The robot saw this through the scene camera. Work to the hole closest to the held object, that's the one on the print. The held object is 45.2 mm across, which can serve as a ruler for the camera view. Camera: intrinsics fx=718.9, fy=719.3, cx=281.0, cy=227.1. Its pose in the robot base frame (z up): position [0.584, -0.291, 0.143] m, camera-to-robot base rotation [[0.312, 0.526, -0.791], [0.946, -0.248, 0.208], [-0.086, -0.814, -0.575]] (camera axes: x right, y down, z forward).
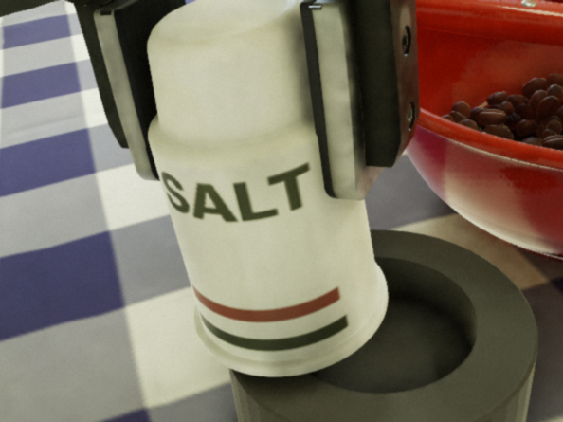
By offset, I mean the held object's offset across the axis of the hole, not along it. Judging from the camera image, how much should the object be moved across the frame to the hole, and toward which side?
19.6 mm toward the right

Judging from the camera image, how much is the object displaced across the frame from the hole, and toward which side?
19.6 mm toward the left

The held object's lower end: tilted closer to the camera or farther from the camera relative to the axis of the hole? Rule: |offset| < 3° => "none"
none

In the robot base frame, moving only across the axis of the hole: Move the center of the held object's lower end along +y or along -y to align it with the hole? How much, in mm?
+y, 18.1 mm

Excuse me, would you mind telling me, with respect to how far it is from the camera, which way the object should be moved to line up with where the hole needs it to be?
Nearer the camera

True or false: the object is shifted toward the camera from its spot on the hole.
False

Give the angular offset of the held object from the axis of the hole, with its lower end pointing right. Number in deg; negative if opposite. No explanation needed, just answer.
5

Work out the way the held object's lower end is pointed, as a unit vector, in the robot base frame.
[0.02, 0.09, -1.00]

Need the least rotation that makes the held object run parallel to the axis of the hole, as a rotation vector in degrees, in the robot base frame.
[-5, 1, 0]

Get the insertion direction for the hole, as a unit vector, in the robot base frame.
[0.00, 0.00, -1.00]

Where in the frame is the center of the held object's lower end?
[291, 306]

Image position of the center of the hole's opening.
[376, 317]

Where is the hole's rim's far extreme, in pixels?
[368, 257]

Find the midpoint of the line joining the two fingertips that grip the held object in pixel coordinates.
[265, 178]

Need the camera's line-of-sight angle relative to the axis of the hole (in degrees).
47°

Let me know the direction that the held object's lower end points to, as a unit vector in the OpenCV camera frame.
[0.18, 0.80, 0.57]

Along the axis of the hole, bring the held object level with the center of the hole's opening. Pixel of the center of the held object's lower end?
[292, 318]

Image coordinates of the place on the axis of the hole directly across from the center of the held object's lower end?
[376, 305]

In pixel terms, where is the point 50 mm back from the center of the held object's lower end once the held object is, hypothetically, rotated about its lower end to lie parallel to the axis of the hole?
[271, 113]

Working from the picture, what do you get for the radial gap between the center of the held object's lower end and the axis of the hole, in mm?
19.7 mm
